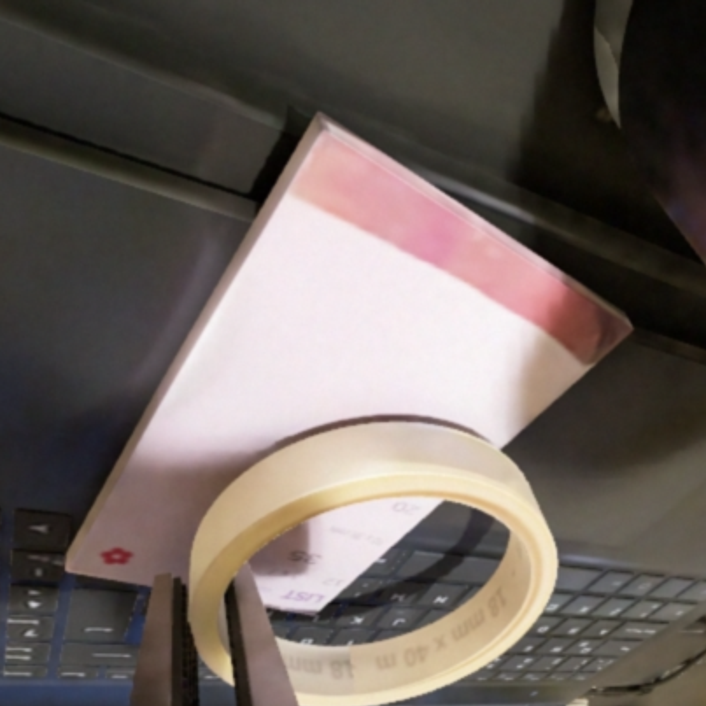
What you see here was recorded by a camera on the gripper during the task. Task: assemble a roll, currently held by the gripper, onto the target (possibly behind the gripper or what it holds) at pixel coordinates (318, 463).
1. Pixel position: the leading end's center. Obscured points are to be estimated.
(367, 559)
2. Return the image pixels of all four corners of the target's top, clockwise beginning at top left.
(325, 118), (636, 329), (315, 616), (57, 573)
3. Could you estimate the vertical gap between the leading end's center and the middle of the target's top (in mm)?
12.7 mm
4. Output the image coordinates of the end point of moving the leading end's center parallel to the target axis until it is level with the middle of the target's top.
(359, 523)
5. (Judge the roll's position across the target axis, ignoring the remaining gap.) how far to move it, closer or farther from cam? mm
closer, 29.7 mm
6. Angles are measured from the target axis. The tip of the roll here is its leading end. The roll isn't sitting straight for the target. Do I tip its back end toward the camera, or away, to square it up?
Away
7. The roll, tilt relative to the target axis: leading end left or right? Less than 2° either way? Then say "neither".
neither
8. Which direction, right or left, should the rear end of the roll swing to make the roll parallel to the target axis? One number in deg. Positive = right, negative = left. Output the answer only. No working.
1
